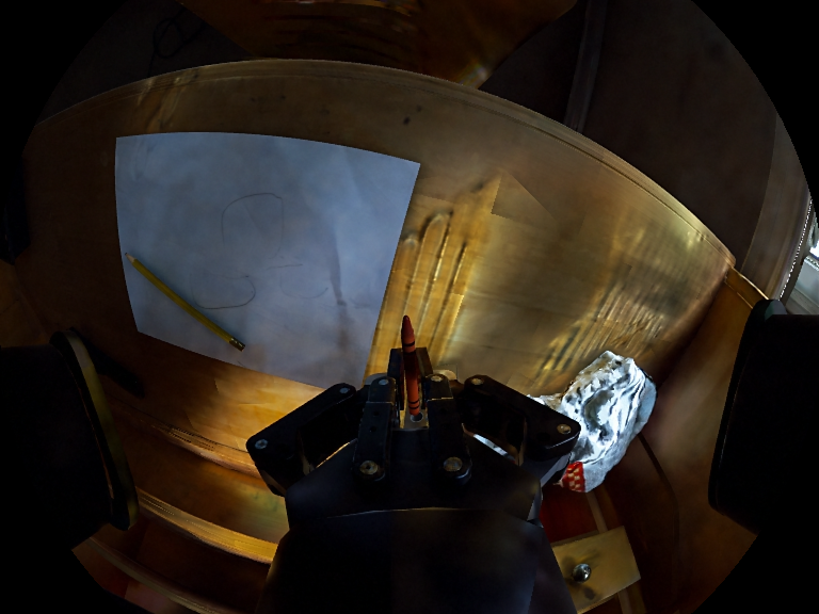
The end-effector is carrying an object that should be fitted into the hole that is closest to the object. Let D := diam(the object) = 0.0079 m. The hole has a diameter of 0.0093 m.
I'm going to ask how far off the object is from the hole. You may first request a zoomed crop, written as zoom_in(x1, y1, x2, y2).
zoom_in(360, 330, 470, 440)
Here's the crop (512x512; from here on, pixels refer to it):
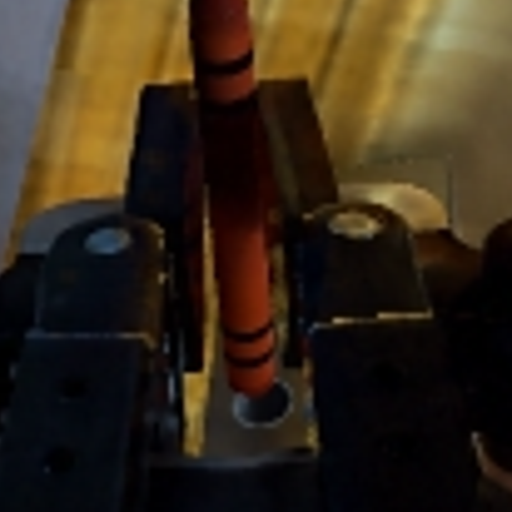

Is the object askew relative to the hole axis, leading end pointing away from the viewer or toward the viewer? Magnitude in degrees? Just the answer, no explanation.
Away, 3.0°

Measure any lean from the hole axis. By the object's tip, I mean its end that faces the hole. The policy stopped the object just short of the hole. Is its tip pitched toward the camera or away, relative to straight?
Its tip is pitched away from the camera.

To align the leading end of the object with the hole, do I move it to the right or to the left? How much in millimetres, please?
Right, 1 mm

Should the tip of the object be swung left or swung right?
It should be swung right.

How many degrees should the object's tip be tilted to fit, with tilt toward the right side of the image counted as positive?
8.2°

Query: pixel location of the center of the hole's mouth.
[263, 403]

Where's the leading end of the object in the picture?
[250, 379]

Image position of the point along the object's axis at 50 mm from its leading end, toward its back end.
[231, 154]

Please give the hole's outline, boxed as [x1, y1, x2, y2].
[235, 381, 290, 425]

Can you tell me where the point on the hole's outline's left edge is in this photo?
[236, 411]

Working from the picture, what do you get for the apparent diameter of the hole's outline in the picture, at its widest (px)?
56 px

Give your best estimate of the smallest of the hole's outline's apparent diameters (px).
43 px

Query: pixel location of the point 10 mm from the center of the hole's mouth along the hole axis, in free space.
[250, 366]

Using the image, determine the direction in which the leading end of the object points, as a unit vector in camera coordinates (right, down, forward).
[0.06, 0.85, 0.52]

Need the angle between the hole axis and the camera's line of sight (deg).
38.7°

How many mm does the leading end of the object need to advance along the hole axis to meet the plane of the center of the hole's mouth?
9 mm

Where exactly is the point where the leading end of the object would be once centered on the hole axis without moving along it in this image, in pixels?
[252, 370]

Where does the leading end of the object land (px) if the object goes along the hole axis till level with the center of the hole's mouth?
[262, 411]

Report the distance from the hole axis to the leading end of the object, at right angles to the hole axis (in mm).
2 mm
